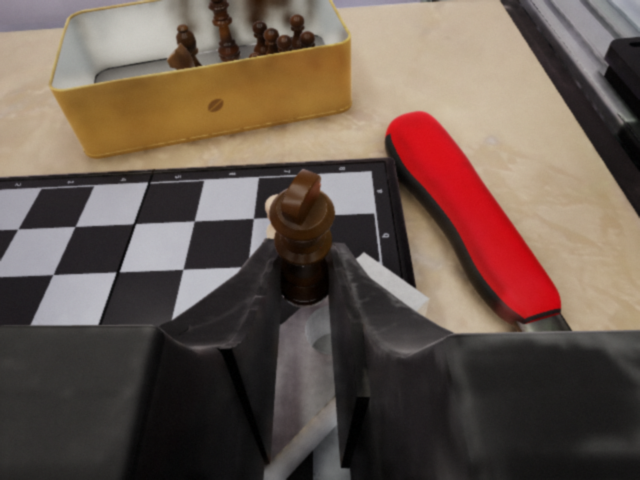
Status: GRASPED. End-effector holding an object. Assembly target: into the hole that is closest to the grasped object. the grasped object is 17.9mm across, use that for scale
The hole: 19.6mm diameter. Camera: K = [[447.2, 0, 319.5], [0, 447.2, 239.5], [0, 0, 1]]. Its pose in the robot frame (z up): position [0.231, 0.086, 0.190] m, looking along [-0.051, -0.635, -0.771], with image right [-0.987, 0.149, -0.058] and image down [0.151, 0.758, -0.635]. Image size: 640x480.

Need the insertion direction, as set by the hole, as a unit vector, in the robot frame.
[0.00, 0.00, -1.00]
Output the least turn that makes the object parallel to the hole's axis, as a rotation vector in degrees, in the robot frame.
[9, 3, 0]
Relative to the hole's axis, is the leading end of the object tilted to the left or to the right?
left
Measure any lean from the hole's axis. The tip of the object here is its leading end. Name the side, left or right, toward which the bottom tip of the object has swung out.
left
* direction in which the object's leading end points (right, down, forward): [-0.01, 0.51, 0.86]
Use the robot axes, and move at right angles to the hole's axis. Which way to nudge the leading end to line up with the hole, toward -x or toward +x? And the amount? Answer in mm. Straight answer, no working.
-x, 7 mm
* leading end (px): (305, 285)
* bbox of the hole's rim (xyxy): [305, 305, 359, 354]
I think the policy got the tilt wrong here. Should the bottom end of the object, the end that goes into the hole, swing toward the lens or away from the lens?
toward
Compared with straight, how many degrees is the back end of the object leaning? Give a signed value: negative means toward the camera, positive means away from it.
-8.9°
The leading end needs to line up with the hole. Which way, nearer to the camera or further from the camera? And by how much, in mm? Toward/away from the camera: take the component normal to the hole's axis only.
nearer, 9 mm
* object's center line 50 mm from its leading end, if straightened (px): (288, 176)
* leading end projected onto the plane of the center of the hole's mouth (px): (308, 310)
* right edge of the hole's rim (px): (359, 325)
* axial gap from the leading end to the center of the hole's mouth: 17 mm
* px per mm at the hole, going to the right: 2.8
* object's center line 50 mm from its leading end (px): (301, 198)
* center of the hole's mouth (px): (332, 328)
